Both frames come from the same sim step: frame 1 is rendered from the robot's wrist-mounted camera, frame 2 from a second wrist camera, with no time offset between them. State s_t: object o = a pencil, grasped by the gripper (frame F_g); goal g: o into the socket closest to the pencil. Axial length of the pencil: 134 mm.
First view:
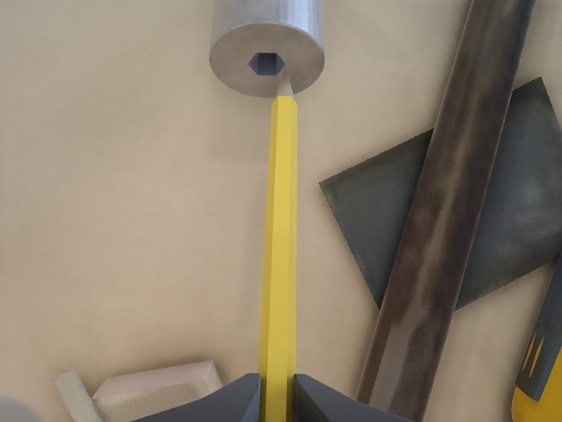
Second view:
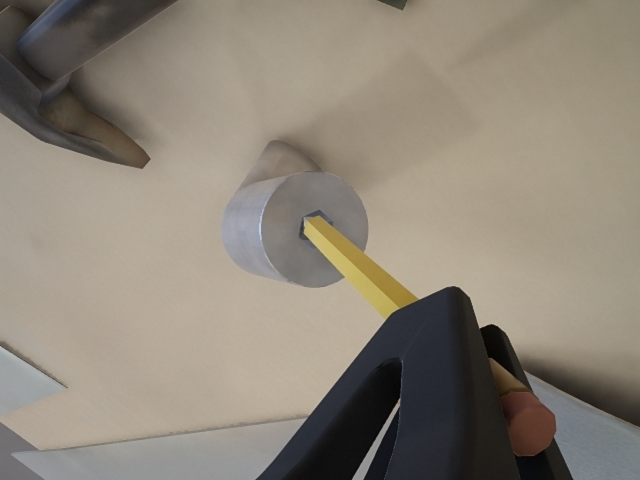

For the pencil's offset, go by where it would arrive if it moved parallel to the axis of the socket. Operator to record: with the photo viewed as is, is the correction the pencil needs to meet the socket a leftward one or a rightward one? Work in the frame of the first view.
Leftward
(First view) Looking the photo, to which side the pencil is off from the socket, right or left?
Right
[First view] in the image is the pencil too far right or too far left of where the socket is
too far right
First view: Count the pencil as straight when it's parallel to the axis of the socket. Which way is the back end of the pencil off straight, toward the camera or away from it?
Toward the camera, by 14.4°.
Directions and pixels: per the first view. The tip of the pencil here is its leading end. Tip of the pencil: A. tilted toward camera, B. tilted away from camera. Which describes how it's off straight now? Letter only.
B
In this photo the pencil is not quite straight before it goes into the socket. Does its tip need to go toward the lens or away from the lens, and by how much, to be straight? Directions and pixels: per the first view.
Toward the lens, 14.4°
